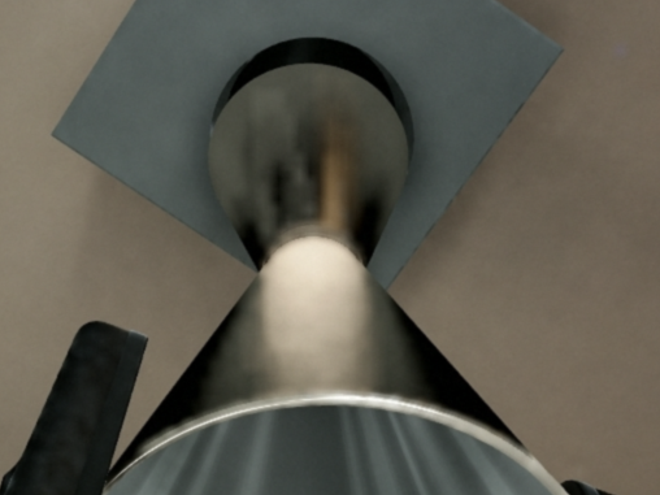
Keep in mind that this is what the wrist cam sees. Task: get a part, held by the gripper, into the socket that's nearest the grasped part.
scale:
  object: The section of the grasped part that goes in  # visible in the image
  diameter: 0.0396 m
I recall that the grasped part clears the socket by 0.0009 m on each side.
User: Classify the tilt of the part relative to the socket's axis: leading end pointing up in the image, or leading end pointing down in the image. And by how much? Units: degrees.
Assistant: Up, 12°
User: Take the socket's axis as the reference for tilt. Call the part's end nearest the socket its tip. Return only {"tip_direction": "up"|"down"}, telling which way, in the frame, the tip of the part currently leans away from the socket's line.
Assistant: {"tip_direction": "up"}
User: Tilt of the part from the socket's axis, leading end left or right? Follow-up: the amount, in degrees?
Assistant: Left, 1°
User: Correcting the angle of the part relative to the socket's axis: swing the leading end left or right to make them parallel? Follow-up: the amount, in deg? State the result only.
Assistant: Right, 1°
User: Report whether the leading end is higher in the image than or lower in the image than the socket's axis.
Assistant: Lower
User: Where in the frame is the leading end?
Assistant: [307, 160]
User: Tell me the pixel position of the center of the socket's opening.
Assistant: [311, 140]
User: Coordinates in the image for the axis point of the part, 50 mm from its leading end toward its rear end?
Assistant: [312, 275]
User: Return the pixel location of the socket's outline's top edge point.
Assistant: [312, 37]
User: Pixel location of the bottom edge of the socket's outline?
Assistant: [310, 239]
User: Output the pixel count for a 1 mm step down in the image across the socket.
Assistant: 4.9
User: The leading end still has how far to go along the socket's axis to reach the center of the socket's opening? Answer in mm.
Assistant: Unclear when looking along the axis: roughly 0 to 19 mm. A look from the side would settle it.
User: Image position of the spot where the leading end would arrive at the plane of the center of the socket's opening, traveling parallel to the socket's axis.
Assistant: [307, 156]
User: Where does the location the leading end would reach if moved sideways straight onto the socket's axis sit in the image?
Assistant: [311, 143]
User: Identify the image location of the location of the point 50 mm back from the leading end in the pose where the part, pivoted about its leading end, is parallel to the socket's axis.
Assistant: [308, 209]
